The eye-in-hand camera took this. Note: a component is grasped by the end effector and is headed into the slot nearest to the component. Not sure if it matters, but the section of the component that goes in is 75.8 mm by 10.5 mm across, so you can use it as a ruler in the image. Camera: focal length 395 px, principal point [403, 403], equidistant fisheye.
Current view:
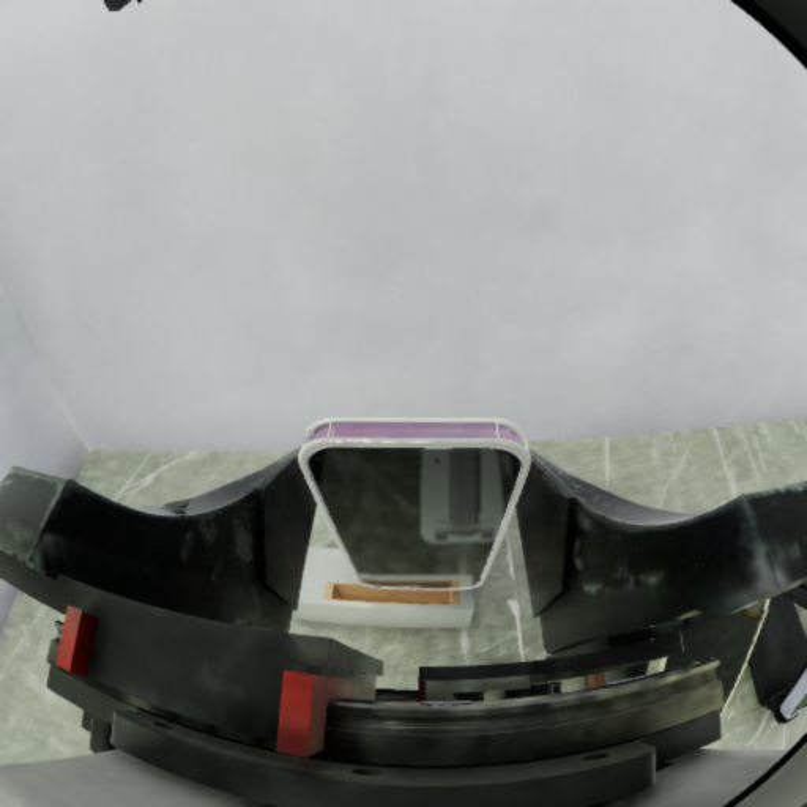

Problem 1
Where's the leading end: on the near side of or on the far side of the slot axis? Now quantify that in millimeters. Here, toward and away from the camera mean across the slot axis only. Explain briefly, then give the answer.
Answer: Leading end at [419, 582], slot at [391, 594]
Gap along the axis ≈ 7.9 mm
Pushed straight in, it lands at [420, 587]
Its miss has a component of 1.4 px to the far side
Scale that way ≈ 1.4 px/mm
Offset = 1.4 / 1.4 = 1.0 mm
Final answer: far side, 1.0 mm

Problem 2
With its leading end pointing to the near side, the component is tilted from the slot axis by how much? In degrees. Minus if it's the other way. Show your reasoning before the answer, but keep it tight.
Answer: Leading end at [419, 582]
50 mm back along its center line: [418, 554]
If it were straight, that would be at [415, 546]
The difference has a component of 9.0 px to the near side
At about 1.68 px/mm, that's 9.0 / 1.68 = 5.4 mm
Its top leans asin(5.4 / 50) = 6° that way, so its leading end points to the far side
Final answer: -6

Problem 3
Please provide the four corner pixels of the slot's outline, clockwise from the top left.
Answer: [333, 583], [451, 587], [451, 603], [331, 599]

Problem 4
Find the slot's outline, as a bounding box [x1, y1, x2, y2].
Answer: [331, 583, 451, 603]

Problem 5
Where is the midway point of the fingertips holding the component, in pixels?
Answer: [415, 442]

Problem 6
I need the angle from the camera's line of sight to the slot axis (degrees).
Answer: 22 deg

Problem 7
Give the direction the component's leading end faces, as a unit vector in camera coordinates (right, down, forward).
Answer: [0.05, 0.68, 0.73]

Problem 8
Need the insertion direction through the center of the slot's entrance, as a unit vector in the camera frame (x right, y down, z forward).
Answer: [0.08, 0.75, 0.65]
